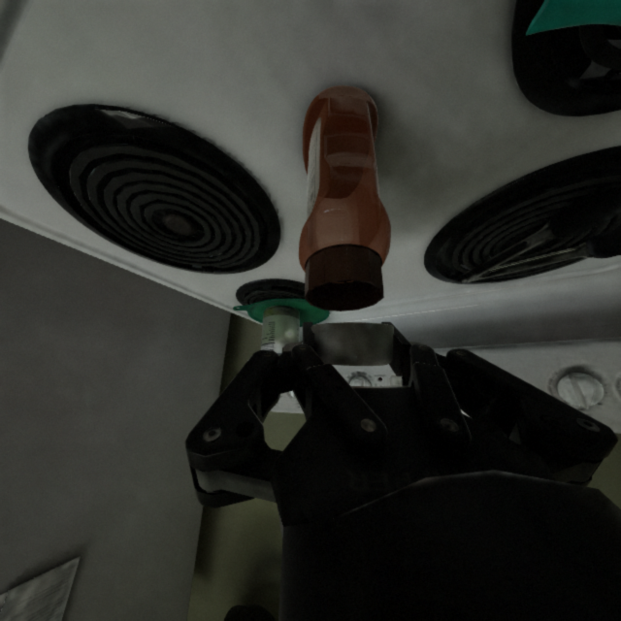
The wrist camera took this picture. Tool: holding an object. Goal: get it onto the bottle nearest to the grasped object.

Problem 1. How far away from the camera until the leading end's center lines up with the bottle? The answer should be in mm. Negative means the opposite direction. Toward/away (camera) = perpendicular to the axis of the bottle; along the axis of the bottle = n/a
-21.7
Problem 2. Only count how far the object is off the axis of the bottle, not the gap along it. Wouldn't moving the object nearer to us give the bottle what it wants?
Yes
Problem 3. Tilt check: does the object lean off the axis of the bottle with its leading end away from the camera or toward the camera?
Toward
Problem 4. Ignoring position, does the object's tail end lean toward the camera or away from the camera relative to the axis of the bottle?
Away
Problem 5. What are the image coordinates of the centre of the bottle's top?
(343, 298)
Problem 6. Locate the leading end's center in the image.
(351, 327)
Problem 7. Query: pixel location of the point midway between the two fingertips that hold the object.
(345, 331)
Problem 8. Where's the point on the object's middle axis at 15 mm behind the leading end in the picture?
(351, 349)
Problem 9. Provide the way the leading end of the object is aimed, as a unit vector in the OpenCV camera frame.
[0.02, -0.99, 0.17]
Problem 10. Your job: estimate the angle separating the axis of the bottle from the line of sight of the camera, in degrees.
67
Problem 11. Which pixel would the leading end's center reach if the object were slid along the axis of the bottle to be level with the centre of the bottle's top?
(350, 310)
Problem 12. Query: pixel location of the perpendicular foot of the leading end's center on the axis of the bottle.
(344, 316)
